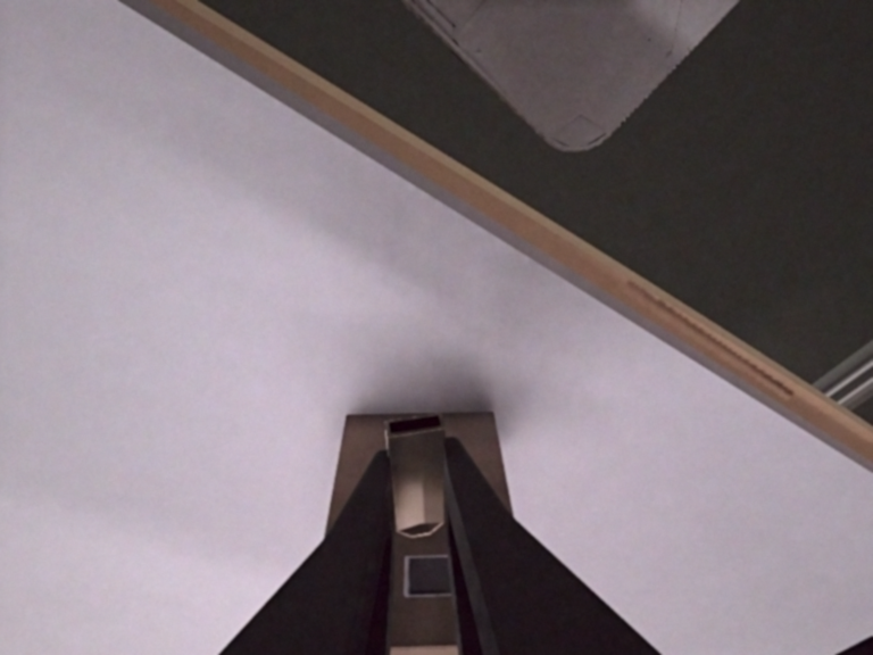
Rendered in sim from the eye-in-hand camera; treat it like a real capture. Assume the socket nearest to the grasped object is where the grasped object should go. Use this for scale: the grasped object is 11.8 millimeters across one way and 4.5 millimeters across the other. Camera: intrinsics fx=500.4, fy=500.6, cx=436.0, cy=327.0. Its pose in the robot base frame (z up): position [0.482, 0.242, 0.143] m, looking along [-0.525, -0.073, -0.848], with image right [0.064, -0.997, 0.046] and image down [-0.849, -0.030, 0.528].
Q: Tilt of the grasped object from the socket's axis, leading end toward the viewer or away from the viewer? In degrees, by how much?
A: 5° away
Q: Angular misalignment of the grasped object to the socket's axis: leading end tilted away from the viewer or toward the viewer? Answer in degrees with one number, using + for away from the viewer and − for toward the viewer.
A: 5
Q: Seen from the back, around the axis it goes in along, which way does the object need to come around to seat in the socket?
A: Clockwise
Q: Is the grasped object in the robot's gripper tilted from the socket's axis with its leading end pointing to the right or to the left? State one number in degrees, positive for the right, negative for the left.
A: 1
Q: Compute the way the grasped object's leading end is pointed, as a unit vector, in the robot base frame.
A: [-0.99, -0.07, -0.09]
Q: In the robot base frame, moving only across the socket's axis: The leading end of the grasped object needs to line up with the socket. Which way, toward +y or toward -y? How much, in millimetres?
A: 5.4 mm -y
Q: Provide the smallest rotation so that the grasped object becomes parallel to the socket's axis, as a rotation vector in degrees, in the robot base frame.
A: [0, 5, -1]
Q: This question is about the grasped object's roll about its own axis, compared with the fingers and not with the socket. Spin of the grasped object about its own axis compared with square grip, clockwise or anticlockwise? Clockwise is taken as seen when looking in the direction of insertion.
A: Anticlockwise
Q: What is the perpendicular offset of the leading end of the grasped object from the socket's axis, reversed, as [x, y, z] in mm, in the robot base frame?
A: [0.3, -5.4, 0.1]
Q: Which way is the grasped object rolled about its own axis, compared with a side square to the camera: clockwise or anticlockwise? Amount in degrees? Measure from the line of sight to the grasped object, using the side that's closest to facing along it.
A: 7° anticlockwise
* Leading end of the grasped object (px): [419, 528]
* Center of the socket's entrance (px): [441, 575]
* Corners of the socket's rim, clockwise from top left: [408, 558], [472, 556], [476, 593], [407, 595]
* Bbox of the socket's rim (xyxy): [407, 556, 476, 595]
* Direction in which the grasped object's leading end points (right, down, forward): [0.01, 0.80, 0.60]
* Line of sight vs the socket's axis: 32°
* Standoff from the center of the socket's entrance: 19.6 mm
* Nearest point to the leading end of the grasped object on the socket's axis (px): [441, 528]
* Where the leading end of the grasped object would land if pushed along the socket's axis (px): [420, 575]
